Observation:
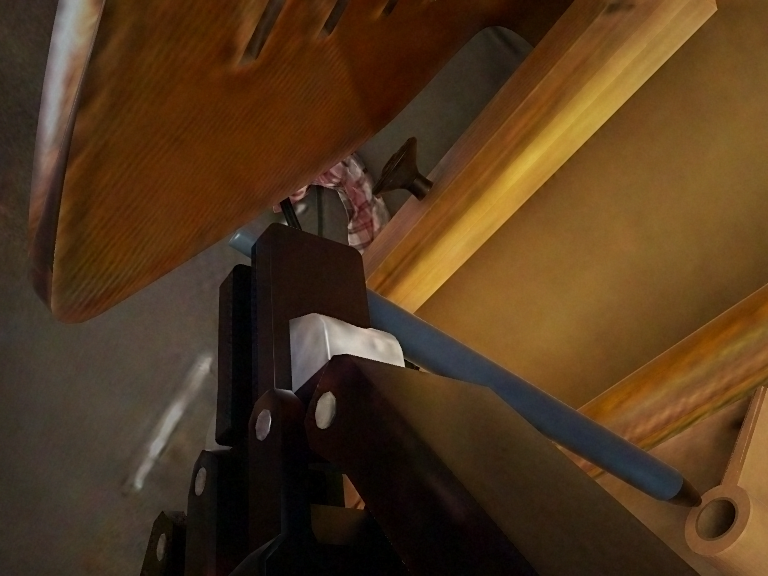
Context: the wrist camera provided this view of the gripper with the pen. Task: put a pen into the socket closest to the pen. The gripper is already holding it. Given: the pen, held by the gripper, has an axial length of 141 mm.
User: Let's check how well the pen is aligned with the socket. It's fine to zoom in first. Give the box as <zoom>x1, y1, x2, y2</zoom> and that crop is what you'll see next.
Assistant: <zoom>568, 360, 768, 560</zoom>
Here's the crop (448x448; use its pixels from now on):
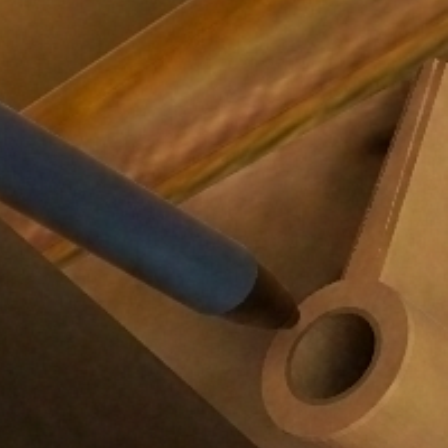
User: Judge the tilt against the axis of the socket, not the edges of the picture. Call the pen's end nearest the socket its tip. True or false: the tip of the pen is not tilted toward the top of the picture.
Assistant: False
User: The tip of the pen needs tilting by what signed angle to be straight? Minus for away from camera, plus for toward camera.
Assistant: +12.2°
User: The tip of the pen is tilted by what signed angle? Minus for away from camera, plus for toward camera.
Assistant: -12.2°
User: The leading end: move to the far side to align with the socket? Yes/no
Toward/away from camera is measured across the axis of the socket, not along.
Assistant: No
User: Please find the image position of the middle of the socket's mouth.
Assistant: (332, 355)
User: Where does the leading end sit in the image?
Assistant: (290, 317)
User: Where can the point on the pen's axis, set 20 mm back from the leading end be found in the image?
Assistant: (175, 251)
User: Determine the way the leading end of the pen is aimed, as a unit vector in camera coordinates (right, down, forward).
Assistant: [0.81, 0.48, 0.34]
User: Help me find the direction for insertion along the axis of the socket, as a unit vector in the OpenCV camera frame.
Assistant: [0.79, 0.59, 0.13]
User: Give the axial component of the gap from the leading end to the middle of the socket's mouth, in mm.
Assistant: 3.1
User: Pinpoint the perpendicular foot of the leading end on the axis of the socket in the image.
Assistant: (312, 340)
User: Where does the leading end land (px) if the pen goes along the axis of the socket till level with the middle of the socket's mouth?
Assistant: (309, 332)
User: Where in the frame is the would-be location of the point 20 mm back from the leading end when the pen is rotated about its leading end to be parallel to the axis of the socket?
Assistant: (165, 223)
